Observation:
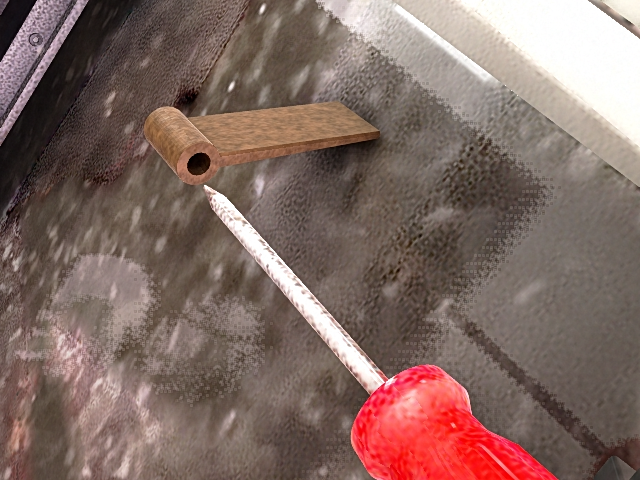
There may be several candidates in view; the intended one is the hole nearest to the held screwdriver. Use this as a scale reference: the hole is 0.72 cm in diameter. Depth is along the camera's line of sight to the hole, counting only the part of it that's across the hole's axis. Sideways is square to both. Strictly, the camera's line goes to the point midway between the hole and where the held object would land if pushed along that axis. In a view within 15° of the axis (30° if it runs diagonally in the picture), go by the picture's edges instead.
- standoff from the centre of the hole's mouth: 12.3 mm
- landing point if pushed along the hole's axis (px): (187, 167)
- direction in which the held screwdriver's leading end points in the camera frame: [-0.51, -0.52, 0.69]
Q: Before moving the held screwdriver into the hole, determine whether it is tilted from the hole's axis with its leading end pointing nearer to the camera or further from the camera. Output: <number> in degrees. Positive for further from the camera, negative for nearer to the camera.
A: -0.8
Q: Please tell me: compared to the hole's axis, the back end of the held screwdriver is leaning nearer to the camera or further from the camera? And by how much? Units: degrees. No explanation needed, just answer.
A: 0.8° further
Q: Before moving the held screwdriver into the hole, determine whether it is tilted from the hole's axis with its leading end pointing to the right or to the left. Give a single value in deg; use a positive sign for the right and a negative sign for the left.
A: 0.6
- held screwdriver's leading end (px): (205, 187)
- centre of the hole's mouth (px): (198, 164)
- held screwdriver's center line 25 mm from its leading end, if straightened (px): (245, 232)
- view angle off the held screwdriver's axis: 38.0°
